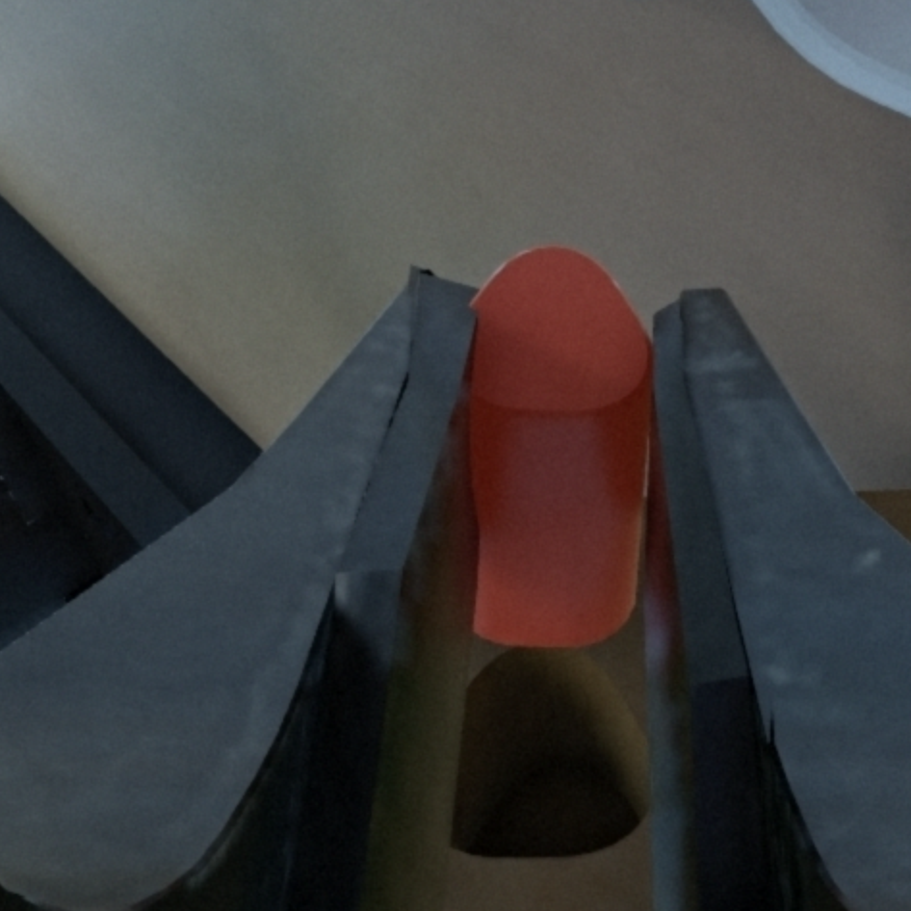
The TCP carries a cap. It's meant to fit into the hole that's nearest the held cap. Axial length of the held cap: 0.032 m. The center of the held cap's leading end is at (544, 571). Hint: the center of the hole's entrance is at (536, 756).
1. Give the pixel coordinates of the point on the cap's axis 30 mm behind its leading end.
(550, 353)
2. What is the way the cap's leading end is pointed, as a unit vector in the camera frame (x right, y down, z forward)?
[-0.04, 0.64, 0.77]
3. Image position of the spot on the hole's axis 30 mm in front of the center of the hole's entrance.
(493, 532)
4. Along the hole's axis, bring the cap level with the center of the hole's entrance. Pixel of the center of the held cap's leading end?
(570, 726)
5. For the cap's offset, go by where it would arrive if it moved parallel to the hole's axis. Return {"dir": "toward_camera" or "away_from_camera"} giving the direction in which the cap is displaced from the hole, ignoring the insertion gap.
{"dir": "away_from_camera"}
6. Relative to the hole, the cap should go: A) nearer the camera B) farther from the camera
A
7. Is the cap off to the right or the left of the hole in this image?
The right
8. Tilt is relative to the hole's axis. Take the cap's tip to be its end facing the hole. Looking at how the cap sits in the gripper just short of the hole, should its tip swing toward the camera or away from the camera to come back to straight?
Its tip should swing 8° toward the camera.
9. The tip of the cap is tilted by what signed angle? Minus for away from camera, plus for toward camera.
-8°
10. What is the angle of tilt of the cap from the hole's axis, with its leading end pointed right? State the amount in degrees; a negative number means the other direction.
-5
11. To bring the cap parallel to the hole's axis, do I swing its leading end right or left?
Right
